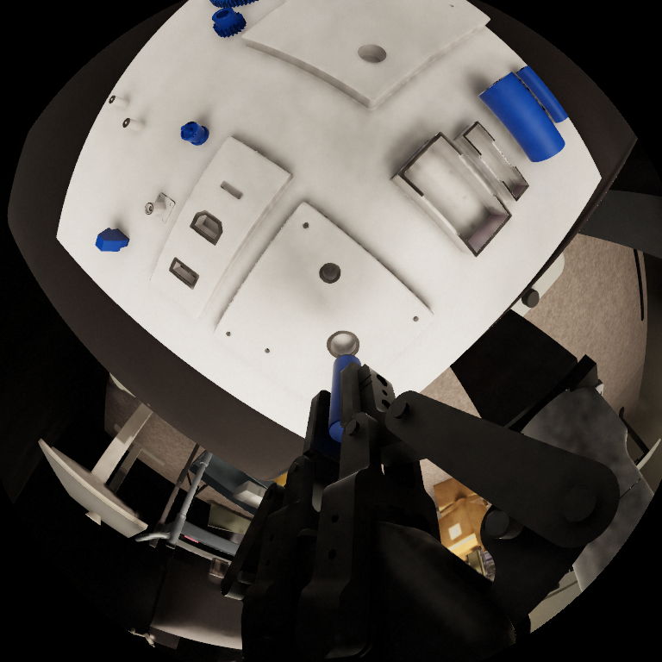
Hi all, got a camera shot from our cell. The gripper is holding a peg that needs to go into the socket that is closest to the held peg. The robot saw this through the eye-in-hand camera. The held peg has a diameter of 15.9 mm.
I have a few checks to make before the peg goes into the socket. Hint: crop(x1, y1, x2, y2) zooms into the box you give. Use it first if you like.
crop(310, 300, 410, 400)
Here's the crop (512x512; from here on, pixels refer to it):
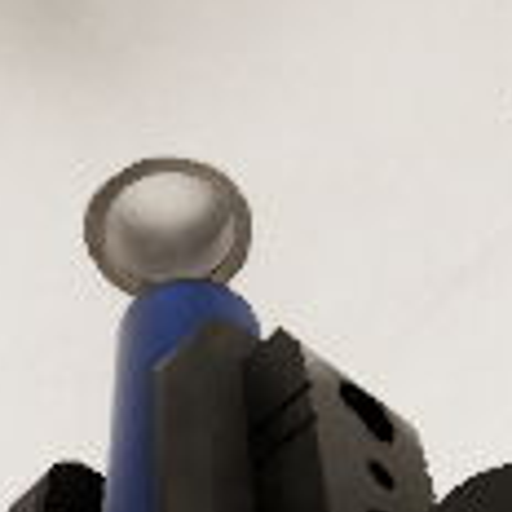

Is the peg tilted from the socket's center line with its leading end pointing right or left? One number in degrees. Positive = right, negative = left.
1

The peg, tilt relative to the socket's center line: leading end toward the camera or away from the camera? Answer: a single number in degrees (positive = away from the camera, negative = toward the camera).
0

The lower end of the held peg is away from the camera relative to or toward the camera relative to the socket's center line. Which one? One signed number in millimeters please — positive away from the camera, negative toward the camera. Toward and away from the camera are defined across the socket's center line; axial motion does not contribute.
-2.3

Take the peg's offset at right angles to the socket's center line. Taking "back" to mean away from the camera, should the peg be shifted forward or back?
back
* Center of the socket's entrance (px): (170, 232)
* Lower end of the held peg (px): (189, 337)
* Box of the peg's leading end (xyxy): [116, 275, 261, 395]
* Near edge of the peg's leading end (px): (186, 275)
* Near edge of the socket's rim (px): (167, 172)
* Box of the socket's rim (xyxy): [104, 174, 235, 287]
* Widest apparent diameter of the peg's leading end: 145 px
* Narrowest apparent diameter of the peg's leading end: 119 px
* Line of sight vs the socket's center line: 29°
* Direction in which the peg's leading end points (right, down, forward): [0.05, -0.44, 0.90]
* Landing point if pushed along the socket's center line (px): (182, 216)
